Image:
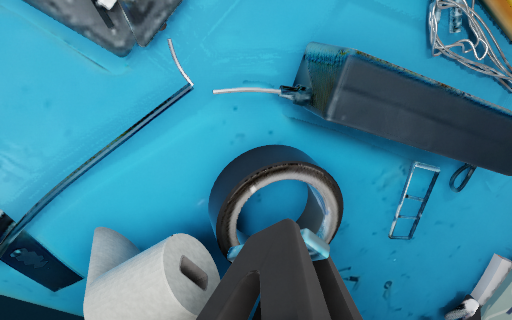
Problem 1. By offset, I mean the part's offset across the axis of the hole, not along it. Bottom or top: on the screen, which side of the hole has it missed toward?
bottom

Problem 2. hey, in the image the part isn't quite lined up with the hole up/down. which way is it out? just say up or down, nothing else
down

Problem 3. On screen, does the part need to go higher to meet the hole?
Yes

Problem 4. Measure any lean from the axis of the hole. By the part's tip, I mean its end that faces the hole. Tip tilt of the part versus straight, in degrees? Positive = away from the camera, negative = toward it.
+22°

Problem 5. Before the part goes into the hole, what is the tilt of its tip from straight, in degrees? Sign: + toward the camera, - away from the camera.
-22°

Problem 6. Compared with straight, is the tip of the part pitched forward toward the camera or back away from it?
The tip is pitched back away from the camera.

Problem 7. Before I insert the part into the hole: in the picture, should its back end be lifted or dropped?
Lifted
